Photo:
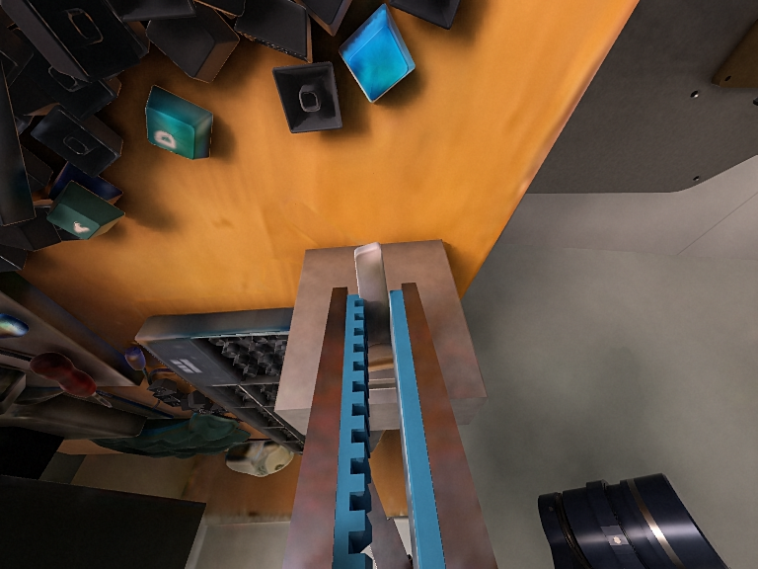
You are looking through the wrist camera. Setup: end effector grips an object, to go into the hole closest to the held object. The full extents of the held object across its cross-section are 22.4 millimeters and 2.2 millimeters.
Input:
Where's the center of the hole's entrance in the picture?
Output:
[383, 384]
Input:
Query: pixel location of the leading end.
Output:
[382, 367]
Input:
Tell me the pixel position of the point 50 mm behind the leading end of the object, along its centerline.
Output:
[374, 278]
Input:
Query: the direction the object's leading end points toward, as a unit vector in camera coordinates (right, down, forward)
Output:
[0.05, 0.63, 0.77]
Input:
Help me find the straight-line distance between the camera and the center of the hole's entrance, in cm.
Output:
10.3 cm
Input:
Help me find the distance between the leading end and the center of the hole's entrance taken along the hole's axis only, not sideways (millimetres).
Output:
1.7 mm
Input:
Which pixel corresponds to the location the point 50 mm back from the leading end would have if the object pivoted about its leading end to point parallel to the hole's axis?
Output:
[370, 275]
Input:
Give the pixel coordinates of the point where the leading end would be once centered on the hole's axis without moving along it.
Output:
[383, 382]
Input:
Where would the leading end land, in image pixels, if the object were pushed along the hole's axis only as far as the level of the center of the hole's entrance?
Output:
[382, 369]
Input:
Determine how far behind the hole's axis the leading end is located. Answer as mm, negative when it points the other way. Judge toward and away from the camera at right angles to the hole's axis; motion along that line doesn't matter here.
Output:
5.3
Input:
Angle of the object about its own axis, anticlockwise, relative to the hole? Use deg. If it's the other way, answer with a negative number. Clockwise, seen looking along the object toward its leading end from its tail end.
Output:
7
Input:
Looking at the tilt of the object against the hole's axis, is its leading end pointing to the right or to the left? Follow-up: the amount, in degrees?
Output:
left, 1°
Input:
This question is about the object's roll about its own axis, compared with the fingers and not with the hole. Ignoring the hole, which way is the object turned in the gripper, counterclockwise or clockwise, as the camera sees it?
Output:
It's turned counterclockwise in the gripper.
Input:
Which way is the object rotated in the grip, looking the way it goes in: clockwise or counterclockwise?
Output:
counterclockwise
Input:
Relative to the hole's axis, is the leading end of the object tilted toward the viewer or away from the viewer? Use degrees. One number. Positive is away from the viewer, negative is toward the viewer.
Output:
1
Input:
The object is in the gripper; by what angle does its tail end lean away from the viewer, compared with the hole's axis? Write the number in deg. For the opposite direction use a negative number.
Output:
-1
